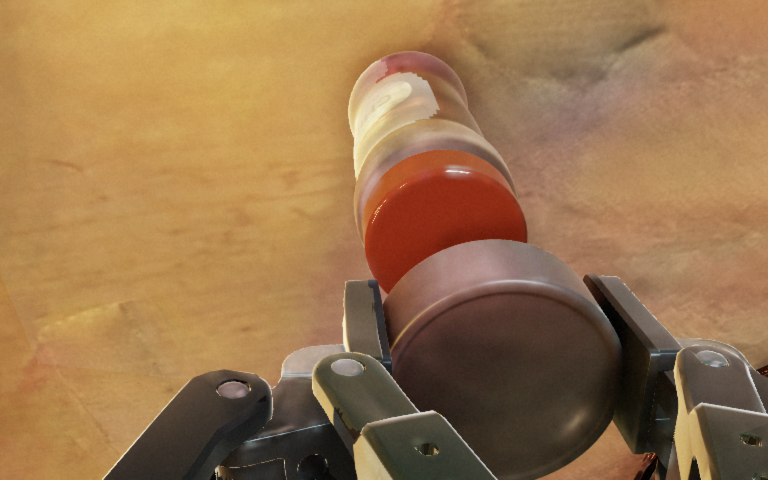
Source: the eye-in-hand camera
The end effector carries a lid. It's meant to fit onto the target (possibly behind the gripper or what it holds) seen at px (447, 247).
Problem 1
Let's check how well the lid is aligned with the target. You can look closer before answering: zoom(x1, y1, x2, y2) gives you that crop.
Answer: zoom(190, 10, 660, 480)
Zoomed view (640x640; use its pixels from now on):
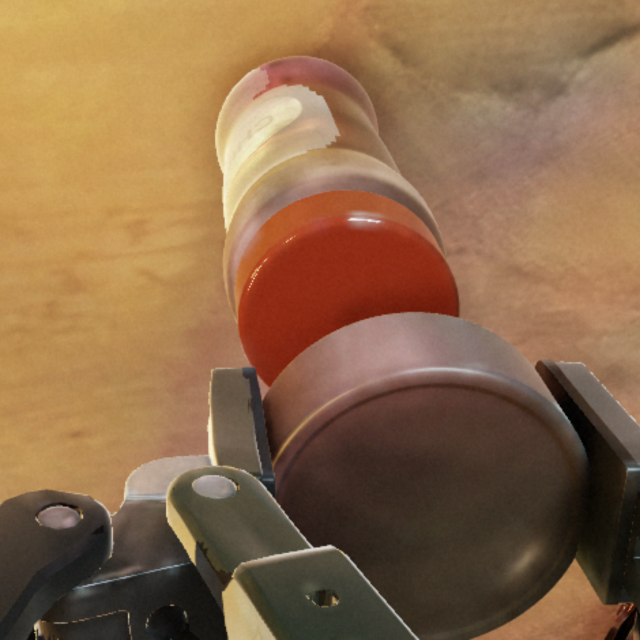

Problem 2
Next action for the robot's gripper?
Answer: Tilt the lid's tail end 4° further from the camera, pivoting on its leading end. Move the lid 2.2 mm to the left and 9.2 mm nearer to the camera. Then guide it straight on.

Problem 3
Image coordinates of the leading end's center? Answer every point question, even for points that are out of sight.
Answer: (401, 450)

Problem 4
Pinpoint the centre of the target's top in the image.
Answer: (350, 322)

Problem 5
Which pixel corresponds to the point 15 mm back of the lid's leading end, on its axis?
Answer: (420, 505)

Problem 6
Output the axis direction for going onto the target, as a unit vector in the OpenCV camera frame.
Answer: [-0.06, -0.48, 0.87]

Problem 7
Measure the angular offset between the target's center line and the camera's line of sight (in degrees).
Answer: 31°

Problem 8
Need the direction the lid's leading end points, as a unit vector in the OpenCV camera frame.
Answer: [-0.07, -0.42, 0.91]

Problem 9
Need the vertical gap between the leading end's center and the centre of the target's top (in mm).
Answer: 27.8 mm

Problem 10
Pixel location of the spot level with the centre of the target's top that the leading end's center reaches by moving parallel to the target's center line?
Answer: (373, 360)
